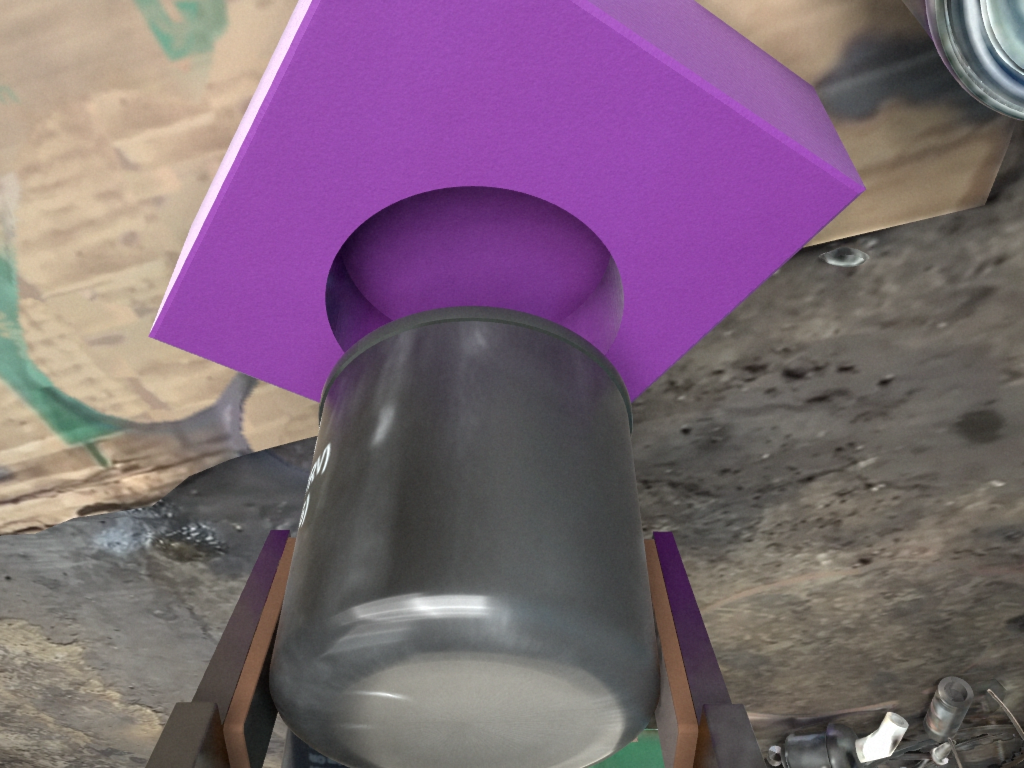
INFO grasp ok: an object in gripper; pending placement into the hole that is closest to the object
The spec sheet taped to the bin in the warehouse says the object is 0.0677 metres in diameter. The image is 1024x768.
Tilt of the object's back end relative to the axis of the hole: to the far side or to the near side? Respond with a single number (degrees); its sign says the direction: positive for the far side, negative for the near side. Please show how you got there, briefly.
Leading end at [476, 418]
50 mm back along its center line: [468, 622]
If it were straight, that would be at [474, 625]
The difference has a component of 3.3 px to the near side
At about 2.74 px/mm, that's 3.3 / 2.74 = 1.2 mm
Its back end leans asin(1.2 / 50) = 1° that way, so its leading end points to the far side
=> -1

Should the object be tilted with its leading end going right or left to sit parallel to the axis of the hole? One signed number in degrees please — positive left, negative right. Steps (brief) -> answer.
Leading end at [476, 418]
50 mm back along its center line: [468, 622]
If it were straight, that would be at [474, 625]
The difference has a component of 5.4 px left
At about 5.53 px/mm, that's 5.4 / 5.53 = 1.0 mm
Its back end leans asin(1.0 / 50) = 1° that way, so its leading end points right
=> 1

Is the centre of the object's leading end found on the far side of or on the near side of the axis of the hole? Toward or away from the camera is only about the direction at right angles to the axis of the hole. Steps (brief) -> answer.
Leading end at [476, 418], hole at [475, 312]
Gap along the axis ≈ 26.2 mm
Pushed straight in, it lands at [477, 337]
Its miss has a component of 24.6 px to the far side
Scale that way ≈ 3.11 px/mm
Offset = 24.6 / 3.11 = 7.9 mm
=> Far side

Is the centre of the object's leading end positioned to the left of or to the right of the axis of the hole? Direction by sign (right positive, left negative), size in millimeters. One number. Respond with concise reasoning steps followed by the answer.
Leading end at [476, 418], hole at [475, 312]
Gap along the axis ≈ 26.2 mm
Pushed straight in, it lands at [477, 337]
Its miss has a component of 2.6 px right
Scale that way ≈ 4.21 px/mm
Offset = 2.6 / 4.21 = 0.6 mm
=> 0.6
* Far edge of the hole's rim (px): [474, 411]
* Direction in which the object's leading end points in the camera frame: [0.00, -0.71, 0.71]
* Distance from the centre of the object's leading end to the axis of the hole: 7.9 mm
